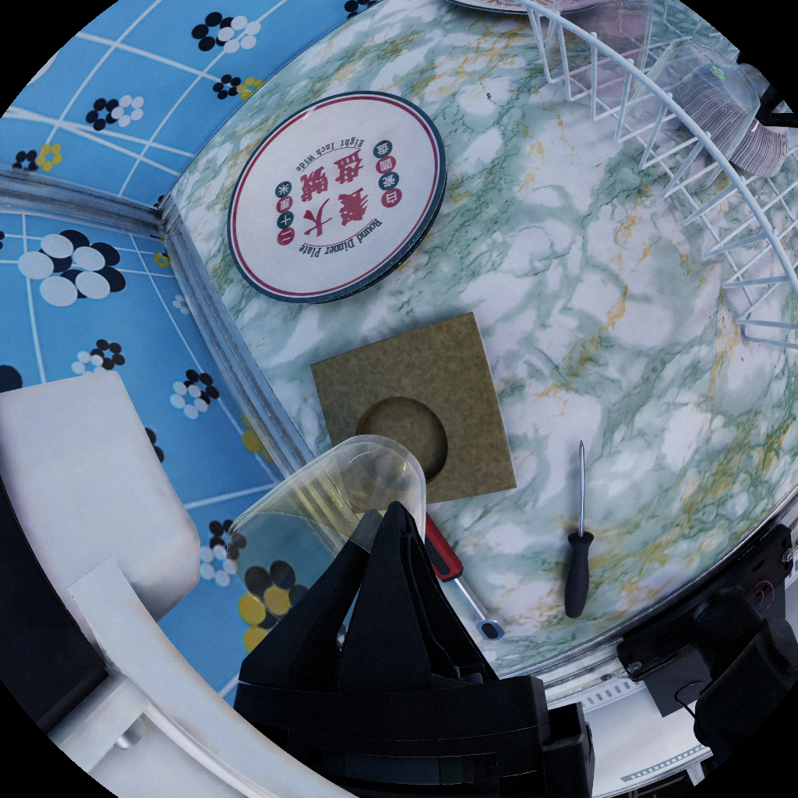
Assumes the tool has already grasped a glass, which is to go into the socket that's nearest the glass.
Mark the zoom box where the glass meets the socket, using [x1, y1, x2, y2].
[240, 310, 570, 640]
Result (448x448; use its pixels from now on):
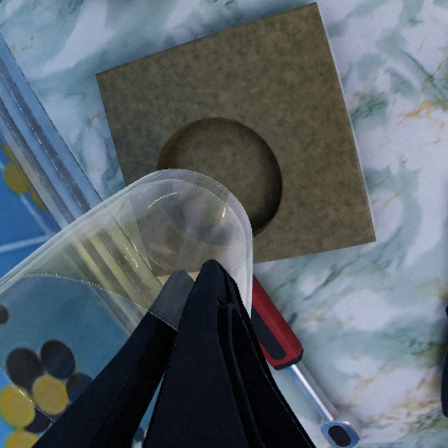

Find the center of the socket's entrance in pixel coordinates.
[216, 183]

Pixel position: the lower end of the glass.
[185, 229]

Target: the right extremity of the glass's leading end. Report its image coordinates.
[252, 233]

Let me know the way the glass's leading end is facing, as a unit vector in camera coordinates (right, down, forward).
[0.22, -0.30, 0.93]

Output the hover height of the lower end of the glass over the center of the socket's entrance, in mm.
31.2

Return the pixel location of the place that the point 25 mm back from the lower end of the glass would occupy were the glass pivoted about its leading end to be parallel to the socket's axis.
[162, 249]

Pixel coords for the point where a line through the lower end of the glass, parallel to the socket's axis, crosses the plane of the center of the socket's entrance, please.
[207, 209]

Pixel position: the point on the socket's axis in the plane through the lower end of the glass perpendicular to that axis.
[194, 200]

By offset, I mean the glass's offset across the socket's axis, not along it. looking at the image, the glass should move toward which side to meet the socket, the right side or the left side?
the right side

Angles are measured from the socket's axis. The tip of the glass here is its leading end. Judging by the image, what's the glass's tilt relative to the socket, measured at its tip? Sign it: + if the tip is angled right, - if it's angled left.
-4°

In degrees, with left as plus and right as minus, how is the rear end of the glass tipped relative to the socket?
-4°

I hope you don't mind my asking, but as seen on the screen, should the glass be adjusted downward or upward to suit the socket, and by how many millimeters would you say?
Upward, 14.1 mm

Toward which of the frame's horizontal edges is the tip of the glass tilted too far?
Toward the top edge

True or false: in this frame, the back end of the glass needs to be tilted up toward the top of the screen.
True

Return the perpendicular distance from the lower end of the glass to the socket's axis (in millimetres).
14.9

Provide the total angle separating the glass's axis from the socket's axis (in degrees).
12
